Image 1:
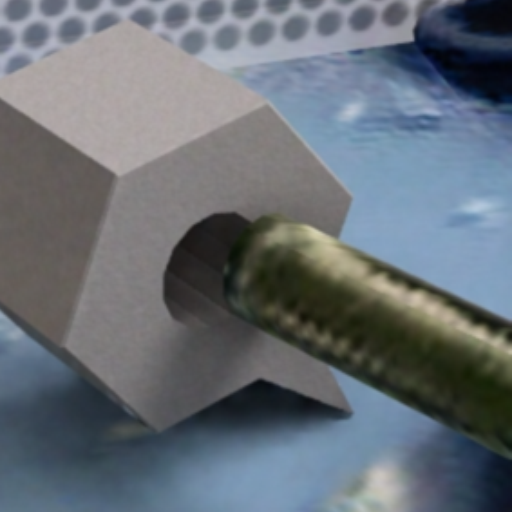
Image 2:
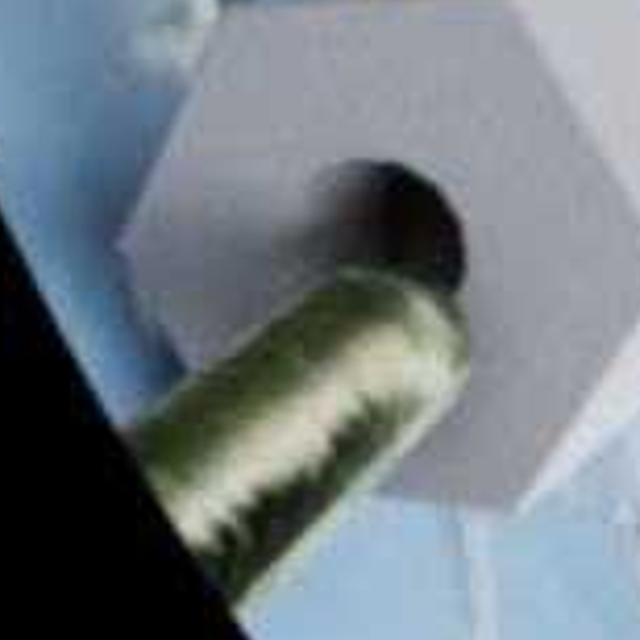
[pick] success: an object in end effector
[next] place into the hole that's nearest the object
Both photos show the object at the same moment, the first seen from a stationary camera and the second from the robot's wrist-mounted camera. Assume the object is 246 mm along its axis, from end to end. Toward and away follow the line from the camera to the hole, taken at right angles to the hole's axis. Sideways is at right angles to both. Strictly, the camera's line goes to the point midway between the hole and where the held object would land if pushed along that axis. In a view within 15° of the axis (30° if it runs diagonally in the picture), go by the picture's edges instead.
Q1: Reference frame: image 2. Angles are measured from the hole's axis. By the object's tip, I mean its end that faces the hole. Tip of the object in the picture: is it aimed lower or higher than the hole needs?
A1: higher

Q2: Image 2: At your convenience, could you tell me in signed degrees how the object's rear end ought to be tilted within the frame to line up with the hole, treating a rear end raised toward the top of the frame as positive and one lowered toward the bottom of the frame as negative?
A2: +6.2°
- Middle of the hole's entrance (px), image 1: [212, 270]
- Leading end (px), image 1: [261, 267]
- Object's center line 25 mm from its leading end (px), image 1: [342, 306]
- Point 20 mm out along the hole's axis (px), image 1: [268, 308]
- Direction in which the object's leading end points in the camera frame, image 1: [-0.60, -0.33, 0.72]
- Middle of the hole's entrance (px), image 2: [365, 256]
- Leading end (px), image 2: [378, 344]
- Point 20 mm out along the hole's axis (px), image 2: [298, 287]
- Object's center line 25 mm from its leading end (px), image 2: [307, 408]
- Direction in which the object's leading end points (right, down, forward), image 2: [0.58, -0.33, 0.75]
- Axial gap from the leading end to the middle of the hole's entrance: 0.003 m
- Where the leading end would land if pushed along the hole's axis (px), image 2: [386, 339]
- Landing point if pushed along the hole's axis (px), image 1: [255, 262]

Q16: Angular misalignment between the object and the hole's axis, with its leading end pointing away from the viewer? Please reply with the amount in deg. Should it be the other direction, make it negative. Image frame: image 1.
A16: -3.1

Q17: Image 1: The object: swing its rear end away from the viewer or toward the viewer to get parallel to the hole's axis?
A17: Toward

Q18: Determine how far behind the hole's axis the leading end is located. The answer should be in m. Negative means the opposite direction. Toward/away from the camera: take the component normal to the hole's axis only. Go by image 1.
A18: 0.010

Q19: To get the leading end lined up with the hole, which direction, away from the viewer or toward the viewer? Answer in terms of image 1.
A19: Toward
